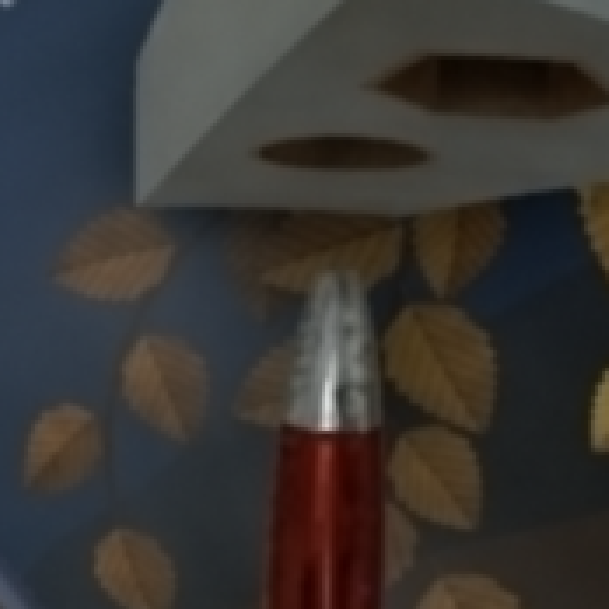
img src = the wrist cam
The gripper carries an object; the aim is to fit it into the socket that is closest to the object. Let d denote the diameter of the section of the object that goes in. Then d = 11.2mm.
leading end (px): (338, 268)
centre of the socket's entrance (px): (343, 154)
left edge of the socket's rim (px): (258, 154)
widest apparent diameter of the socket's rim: 170 px
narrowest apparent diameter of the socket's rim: 32 px
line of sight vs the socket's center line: 78 degrees
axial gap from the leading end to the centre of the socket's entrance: 12 mm
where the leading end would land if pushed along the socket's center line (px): (339, 145)
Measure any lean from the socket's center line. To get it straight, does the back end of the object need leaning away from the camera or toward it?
Toward the camera
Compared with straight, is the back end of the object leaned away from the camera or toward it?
Away from the camera
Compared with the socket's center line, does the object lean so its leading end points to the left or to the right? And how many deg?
2 degrees right
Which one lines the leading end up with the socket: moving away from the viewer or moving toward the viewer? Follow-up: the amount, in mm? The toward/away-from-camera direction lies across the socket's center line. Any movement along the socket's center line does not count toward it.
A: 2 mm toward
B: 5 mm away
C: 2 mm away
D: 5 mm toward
B
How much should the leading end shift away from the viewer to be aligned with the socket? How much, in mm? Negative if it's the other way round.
5
